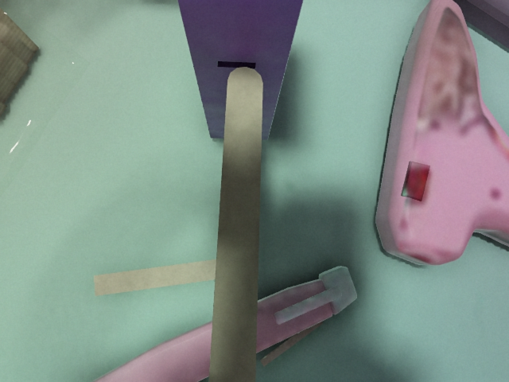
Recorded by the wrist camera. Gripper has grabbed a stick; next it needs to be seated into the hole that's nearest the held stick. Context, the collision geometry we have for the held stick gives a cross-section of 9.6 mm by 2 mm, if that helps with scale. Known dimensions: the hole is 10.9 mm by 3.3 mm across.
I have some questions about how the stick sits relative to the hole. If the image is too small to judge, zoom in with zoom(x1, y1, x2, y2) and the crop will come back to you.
zoom(160, 40, 320, 200)
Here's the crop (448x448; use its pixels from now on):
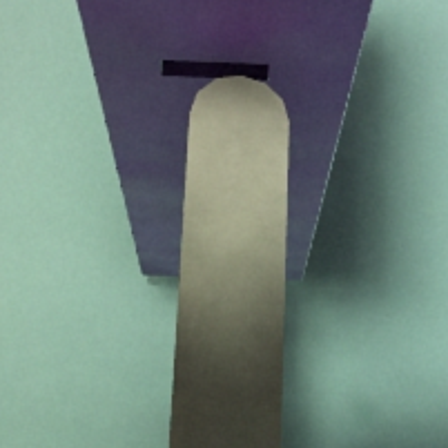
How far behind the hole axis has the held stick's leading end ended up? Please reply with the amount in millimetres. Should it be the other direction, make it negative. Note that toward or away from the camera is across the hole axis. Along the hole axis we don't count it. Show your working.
Leading end at [240, 82], hole at [214, 70]
Gap along the axis ≈ 2.2 mm
Pushed straight in, it lands at [241, 61]
Its miss has a component of 9.9 px toward the viewer
Scale that way ≈ 4.96 px/mm
Offset = 9.9 / 4.96 = 2.0 mm
Final answer: -2.0
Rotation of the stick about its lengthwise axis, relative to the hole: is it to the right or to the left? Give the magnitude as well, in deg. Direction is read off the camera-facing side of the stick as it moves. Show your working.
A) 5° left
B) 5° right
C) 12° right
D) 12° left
Across its leading end, its midline runs from [207, 78] to [273, 85]
Matched to the hole, that would run from [207, 80] to [273, 83]
So it's rolled about 5° to the right
Final answer: B
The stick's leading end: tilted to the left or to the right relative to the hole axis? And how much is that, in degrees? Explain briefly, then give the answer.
Leading end at [240, 82]
30 mm back along its center line: [228, 361]
If it were straight, that would be at [232, 378]
The difference has a component of 5.3 px to the left
At about 10.9 px/mm, that's 5.3 / 10.9 = 0.5 mm
Its rear end leans asin(0.5 / 30) = 1° that way, so its leading end points to the right
Final answer: Right, 1°
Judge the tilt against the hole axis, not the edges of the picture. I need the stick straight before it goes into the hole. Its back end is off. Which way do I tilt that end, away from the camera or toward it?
Away from the camera.
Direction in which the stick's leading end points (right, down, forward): [0.03, -0.94, 0.34]
